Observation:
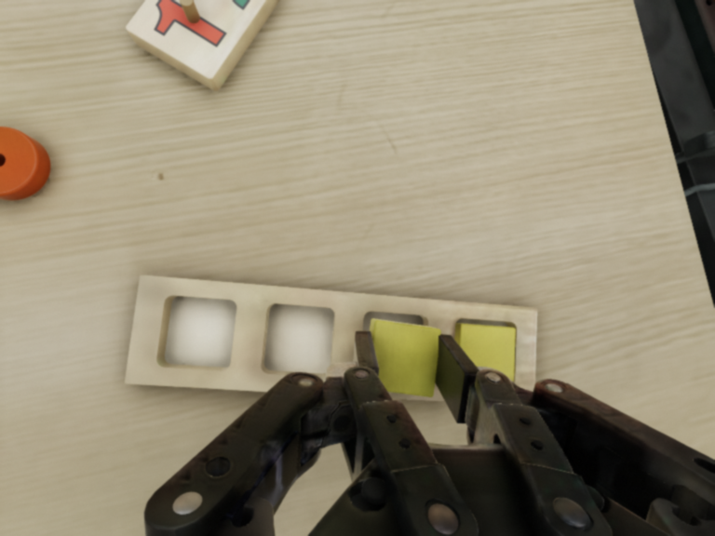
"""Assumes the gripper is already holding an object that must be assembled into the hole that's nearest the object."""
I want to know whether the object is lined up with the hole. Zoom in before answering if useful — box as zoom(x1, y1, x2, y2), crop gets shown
zoom(320, 290, 450, 420)
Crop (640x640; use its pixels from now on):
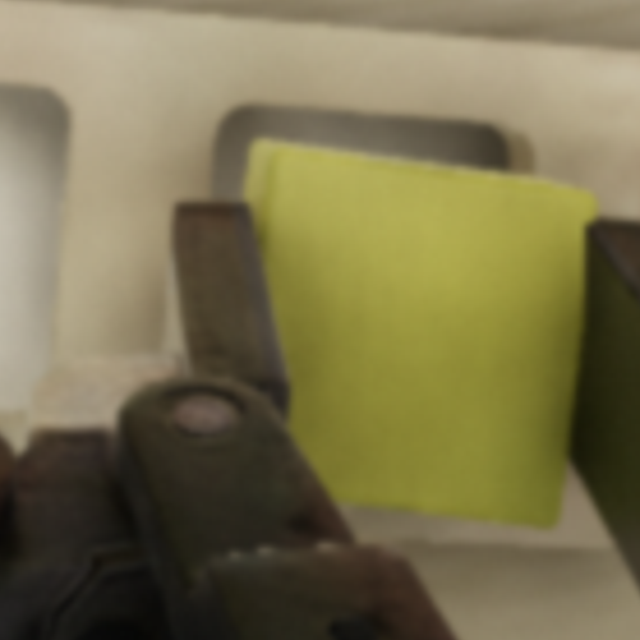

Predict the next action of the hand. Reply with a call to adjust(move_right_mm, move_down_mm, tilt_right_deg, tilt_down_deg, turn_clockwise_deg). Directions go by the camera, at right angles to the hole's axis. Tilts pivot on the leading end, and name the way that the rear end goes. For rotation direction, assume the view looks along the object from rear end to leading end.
adjust(1.7, -1.1, 1, 0, -3)

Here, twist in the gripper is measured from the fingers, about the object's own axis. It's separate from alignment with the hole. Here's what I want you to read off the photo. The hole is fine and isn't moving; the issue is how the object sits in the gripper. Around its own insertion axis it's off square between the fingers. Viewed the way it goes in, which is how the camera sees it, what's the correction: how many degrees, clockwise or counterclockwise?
6 degrees counterclockwise

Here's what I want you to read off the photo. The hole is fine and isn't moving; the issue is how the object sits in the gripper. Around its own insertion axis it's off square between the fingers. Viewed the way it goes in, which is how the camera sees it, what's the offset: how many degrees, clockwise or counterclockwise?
6 degrees clockwise
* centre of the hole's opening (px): (366, 280)
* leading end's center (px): (380, 311)
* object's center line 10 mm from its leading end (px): (401, 328)
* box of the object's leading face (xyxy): [207, 137, 549, 487]
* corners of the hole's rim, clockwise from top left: (216, 100), (537, 125), (516, 461), (189, 441)
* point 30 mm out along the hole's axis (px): (435, 323)
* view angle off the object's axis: 14 deg
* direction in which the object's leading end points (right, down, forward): [-0.09, 0.09, 0.99]
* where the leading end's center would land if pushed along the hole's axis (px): (350, 291)
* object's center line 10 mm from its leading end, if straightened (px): (403, 327)
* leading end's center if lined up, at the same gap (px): (397, 299)
